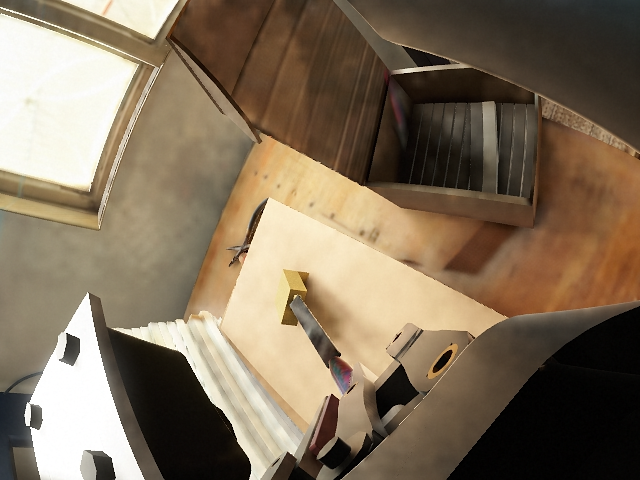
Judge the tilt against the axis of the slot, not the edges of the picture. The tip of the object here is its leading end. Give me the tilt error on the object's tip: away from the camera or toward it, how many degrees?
Away from the camera, 4.7°

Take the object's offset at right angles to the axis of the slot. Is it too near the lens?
Yes

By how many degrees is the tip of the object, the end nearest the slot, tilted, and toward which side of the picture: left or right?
5.3° to the left

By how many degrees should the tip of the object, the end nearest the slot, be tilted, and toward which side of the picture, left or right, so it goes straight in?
5.3° to the right

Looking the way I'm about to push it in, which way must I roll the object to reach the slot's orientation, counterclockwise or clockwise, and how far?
Counterclockwise, 25.2°.
